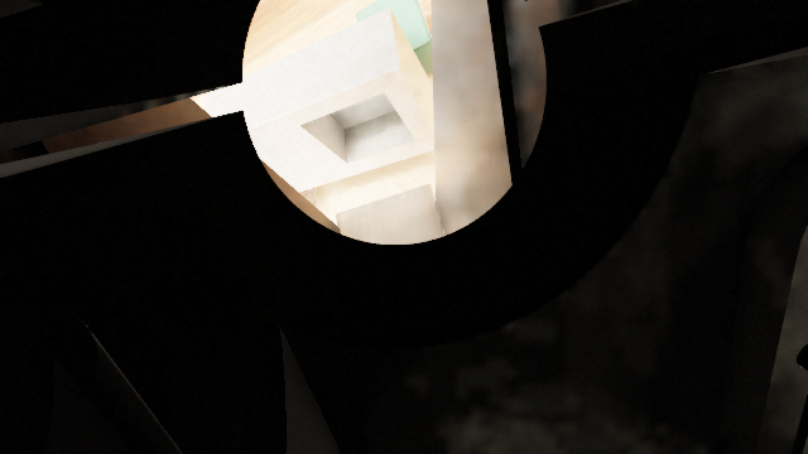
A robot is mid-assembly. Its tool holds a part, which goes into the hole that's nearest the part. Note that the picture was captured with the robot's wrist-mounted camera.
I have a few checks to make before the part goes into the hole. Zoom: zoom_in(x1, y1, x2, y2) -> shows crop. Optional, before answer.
zoom_in(280, 0, 570, 290)
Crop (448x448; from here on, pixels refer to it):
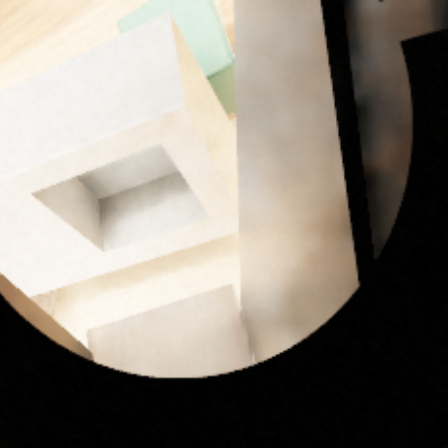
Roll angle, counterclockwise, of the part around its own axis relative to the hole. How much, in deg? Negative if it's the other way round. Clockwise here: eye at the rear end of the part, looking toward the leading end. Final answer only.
-5
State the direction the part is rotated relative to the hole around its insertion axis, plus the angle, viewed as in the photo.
clockwise, 5°
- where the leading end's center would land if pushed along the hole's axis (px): [158, 188]
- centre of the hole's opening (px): [127, 206]
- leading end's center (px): [179, 331]
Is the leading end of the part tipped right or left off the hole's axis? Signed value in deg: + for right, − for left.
-3
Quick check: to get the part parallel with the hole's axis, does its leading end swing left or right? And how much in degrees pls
right, 3 degrees
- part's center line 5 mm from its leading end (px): [183, 352]
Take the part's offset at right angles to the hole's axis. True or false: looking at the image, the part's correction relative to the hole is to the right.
False
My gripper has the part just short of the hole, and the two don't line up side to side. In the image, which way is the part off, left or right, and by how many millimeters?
Right, 8 mm
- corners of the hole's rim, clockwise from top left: [29, 193], [160, 142], [210, 217], [103, 252]
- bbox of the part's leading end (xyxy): [84, 279, 256, 369]
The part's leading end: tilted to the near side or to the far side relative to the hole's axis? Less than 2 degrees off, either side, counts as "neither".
far side
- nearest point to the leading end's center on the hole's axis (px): [143, 344]
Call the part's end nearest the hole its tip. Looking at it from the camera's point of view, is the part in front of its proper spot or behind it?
front
